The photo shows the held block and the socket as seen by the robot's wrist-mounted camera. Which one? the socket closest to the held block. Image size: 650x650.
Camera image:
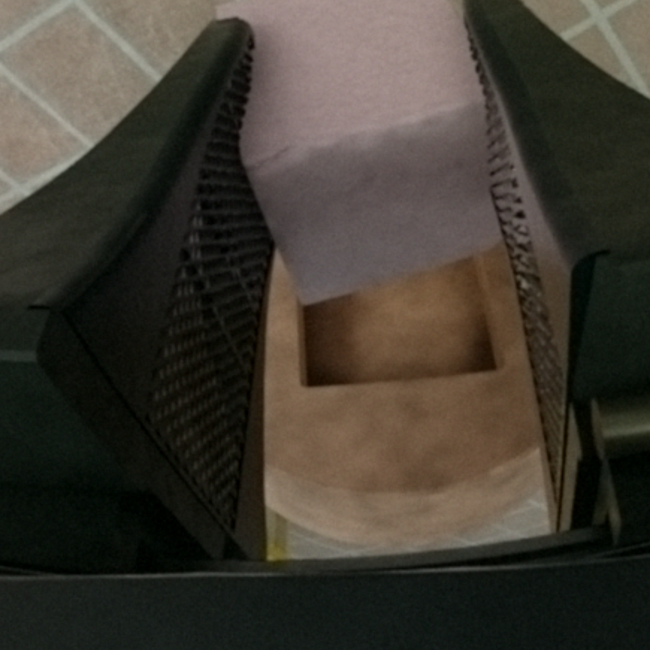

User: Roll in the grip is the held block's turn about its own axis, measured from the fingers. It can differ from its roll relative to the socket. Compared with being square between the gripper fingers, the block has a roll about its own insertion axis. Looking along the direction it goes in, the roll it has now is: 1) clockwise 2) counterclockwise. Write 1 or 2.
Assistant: 2
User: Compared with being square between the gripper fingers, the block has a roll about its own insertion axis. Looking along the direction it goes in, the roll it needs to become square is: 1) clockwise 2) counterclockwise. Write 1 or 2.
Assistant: 1
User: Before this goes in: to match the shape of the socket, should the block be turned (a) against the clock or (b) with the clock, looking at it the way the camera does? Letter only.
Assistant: b
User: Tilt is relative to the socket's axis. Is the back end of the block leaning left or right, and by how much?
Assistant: Left, 6°
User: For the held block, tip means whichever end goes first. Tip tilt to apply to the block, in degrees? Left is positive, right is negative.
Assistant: +6°
